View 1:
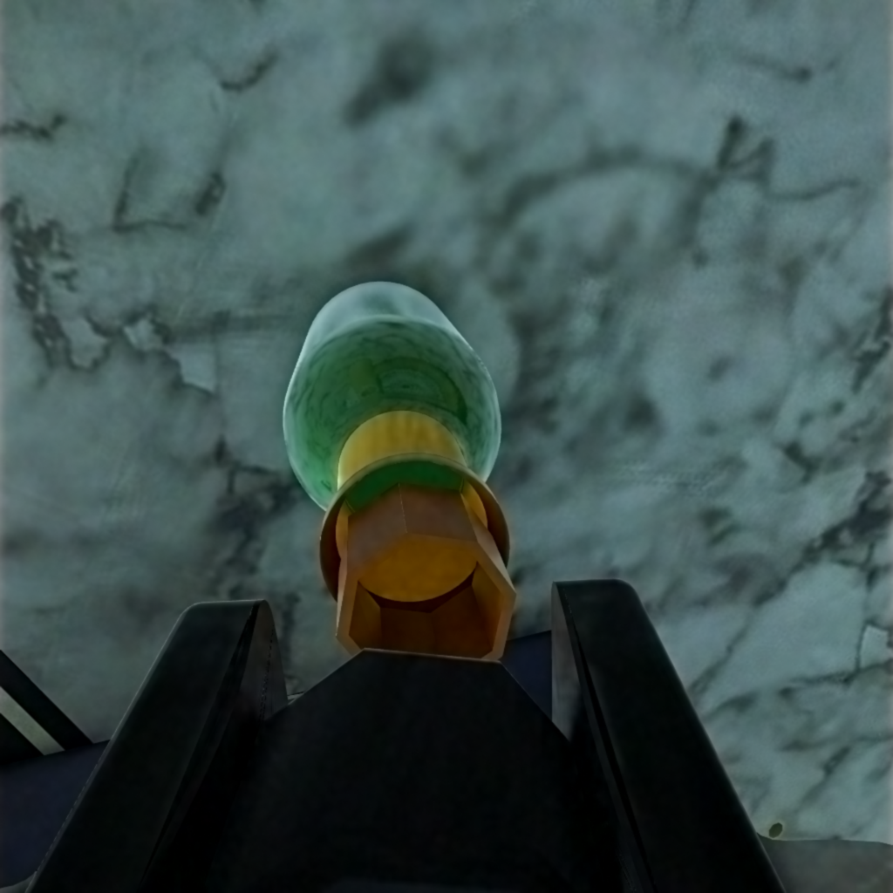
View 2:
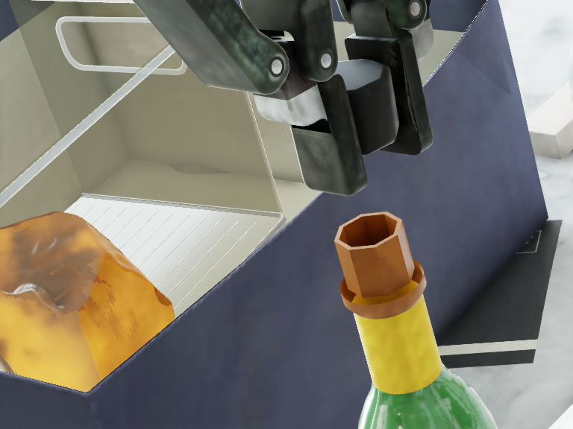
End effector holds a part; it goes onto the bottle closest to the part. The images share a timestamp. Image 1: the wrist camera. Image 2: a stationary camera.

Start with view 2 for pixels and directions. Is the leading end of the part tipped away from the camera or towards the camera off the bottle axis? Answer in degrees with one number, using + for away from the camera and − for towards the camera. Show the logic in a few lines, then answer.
Leading end at [357, 139]
20 mm back along its center line: [346, 79]
If it were straight, that would be at [341, 82]
The difference has a component of 1.3 px away from the camera
At about 1.46 px/mm, that's 1.3 / 1.46 = 0.9 mm
Its rear end leans asin(0.9 / 20) = 3° that way, so its leading end points towards the camera
=> -3
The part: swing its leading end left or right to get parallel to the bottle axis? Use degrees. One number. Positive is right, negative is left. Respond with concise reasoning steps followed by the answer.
Leading end at [357, 139]
20 mm back along its center line: [346, 79]
If it were straight, that would be at [341, 82]
The difference has a component of 5.2 px right
At about 3.36 px/mm, that's 5.2 / 3.36 = 1.5 mm
Its rear end leans asin(1.5 / 20) = 4° that way, so its leading end points left
=> 4
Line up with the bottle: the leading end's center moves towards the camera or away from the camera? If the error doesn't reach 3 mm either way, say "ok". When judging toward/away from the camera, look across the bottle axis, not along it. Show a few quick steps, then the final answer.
View 2: leading end at [357, 139], bottle at [368, 230]
View 1: leading end at [414, 782], bottle at [427, 616]
Let g be the gap along the axis, d the offset away from view 2's camera, and s the offset to the right in view 2
s ≈ 4.2 mm
In view 2 it looks 27.4 mm out along the axis: 0.86 g + 0.5 d = 27.4
In view 1 it looks -3.4 mm across the axis (right is positive): -0.72 d - 0.69 s = -3.4
Solving: g = 31.5 mm, d = 0.7 mm
=> ok
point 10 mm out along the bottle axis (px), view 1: [435, 660]
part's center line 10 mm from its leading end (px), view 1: [412, 880]
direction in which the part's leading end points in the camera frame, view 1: [-0.02, -0.27, 0.96]
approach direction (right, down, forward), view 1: [-0.11, -0.28, 0.95]
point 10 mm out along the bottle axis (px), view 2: [360, 203]
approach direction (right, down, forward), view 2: [0.25, 0.84, 0.49]
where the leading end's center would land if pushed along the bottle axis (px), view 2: [380, 226]
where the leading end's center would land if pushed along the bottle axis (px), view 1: [395, 601]
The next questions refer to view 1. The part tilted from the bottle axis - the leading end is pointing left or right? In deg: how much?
right, 5 degrees
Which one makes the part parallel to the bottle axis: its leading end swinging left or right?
left
